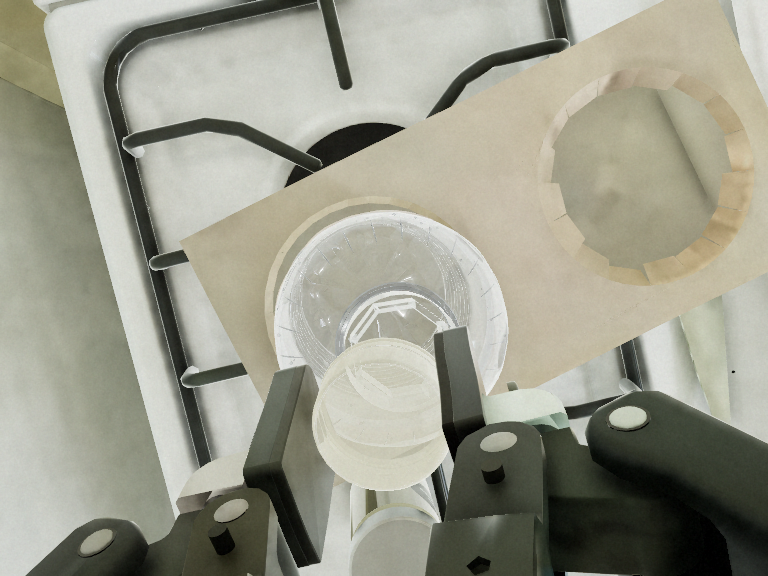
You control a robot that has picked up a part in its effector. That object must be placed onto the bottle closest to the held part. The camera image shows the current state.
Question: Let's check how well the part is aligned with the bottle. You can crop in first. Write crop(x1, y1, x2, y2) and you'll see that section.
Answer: crop(230, 190, 570, 530)
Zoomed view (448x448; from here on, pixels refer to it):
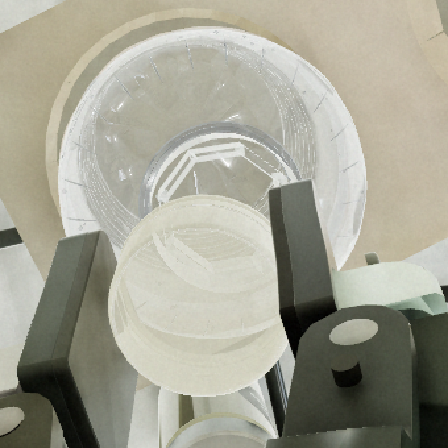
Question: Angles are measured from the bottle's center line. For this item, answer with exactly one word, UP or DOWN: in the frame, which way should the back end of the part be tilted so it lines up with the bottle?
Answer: UP
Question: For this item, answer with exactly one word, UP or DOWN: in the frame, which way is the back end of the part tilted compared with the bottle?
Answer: DOWN
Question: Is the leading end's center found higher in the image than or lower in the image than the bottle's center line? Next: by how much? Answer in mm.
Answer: 9.6 mm lower
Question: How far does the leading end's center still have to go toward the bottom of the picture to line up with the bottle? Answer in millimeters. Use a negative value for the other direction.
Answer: -9.6
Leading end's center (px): (205, 280)
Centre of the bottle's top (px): (227, 214)
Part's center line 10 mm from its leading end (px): (201, 305)
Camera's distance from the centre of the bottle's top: 15.8 cm
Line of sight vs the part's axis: 21°
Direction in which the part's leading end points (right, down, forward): [0.06, -0.21, 0.98]
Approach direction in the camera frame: [-0.05, -0.06, 1.00]
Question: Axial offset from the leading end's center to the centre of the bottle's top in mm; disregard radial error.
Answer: Can't tell exactly when looking along the axis: probably 0 to 8 mm. A side view would help.
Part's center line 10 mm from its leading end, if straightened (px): (209, 294)
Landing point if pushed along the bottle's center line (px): (204, 274)
